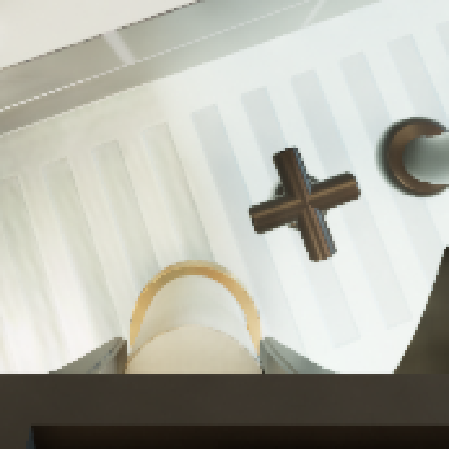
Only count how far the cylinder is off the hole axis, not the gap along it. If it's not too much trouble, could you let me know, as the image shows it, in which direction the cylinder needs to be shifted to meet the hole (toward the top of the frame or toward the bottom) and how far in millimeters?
Toward the bottom of the frame, 2.9 mm
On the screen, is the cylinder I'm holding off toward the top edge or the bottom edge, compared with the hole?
top
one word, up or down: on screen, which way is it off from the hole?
up
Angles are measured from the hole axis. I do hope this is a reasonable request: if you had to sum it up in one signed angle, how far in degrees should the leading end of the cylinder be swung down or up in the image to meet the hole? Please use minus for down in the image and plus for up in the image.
+3°
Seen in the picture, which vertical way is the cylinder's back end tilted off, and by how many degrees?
Up, 3°
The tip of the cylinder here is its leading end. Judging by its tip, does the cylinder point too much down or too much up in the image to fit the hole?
down
